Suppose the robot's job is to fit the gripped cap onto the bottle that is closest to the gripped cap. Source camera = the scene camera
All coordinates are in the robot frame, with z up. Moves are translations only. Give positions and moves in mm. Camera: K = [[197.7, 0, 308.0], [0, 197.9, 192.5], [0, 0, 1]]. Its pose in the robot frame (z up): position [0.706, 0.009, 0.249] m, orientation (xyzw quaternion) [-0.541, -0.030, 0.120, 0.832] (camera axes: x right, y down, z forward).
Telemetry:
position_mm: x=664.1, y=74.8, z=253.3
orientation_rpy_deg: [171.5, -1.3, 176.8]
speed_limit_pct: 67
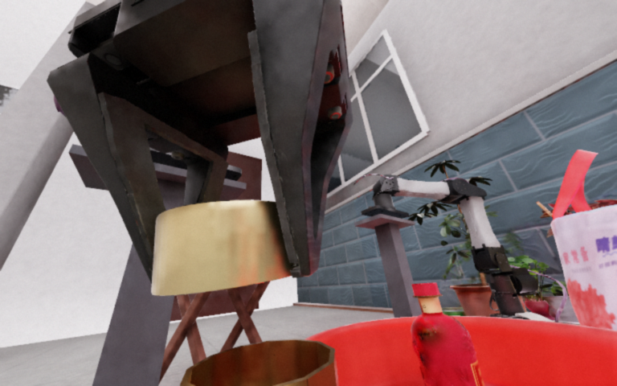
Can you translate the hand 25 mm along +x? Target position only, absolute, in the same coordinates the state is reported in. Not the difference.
x=689.1, y=74.8, z=253.3
